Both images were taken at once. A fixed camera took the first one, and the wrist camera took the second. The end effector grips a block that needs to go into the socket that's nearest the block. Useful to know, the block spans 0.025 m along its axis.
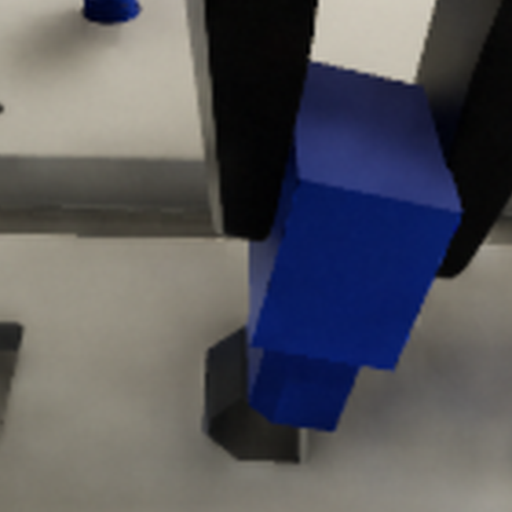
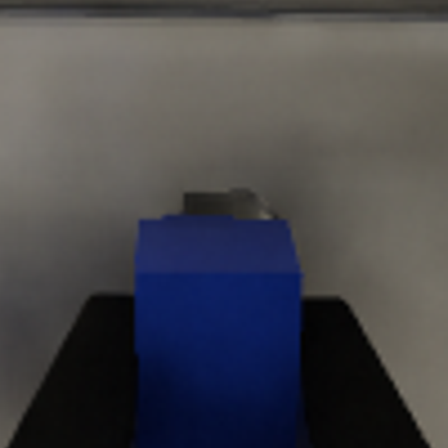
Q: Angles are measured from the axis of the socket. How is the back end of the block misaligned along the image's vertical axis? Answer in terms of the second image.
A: Tilted down

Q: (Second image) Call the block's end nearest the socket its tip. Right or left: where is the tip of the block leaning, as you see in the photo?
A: right

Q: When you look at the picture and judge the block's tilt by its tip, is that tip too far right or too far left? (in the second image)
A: The tip is too far right.

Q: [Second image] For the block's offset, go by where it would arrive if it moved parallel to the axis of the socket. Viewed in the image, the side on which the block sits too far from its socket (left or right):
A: Left

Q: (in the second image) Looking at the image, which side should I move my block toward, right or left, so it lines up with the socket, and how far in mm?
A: Right, 3 mm
